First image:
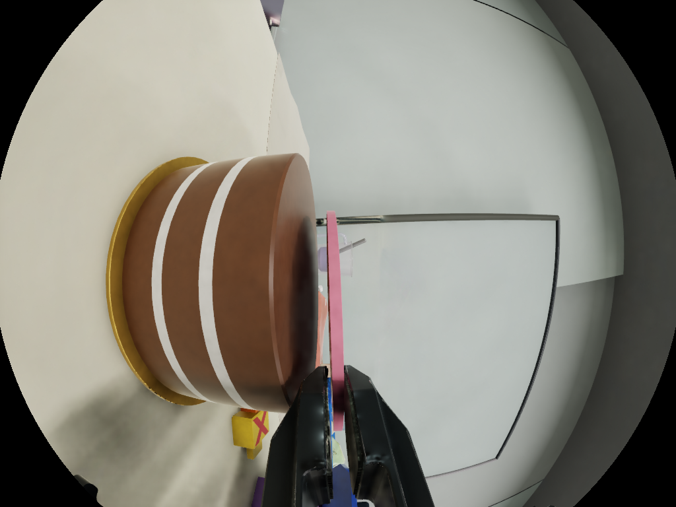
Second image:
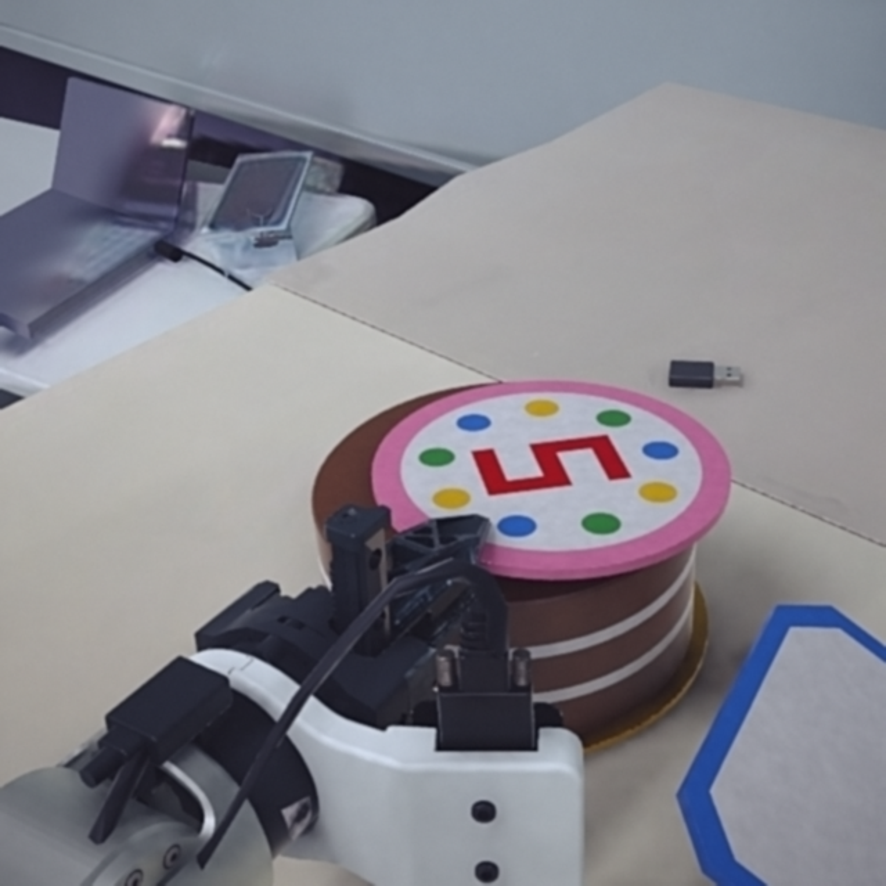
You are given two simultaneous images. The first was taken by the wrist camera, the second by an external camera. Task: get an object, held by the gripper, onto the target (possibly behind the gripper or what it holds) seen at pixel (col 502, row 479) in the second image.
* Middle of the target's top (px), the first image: [307, 283]
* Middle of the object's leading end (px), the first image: [328, 321]
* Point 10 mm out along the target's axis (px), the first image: [325, 283]
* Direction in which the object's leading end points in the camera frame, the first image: [-1.00, 0.02, -0.05]
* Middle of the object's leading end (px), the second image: [549, 473]
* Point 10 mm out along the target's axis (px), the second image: [501, 456]
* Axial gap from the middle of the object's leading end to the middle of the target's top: 11.7 mm
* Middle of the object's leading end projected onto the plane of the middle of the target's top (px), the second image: [550, 501]
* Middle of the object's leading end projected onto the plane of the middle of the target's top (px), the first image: [308, 320]

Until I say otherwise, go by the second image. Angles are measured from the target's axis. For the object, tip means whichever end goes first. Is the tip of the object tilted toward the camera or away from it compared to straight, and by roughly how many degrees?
Toward the camera, 2.7°

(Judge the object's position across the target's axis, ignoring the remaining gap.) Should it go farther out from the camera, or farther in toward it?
Farther out from the camera, 14.3 mm.

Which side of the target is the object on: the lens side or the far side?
the lens side

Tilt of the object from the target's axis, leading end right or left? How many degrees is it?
2.0° left

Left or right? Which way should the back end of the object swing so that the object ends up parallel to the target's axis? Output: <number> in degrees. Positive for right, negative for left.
-2.0

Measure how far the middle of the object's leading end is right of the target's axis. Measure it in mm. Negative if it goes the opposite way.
16.8

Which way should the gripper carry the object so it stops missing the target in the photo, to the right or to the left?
It should carry it to the left.

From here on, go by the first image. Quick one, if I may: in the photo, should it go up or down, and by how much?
Up, 21.3 mm

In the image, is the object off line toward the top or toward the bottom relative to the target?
Toward the bottom

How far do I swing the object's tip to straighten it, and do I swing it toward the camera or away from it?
3.2°, away from the camera

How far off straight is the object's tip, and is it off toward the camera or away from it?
3.2°, toward the camera
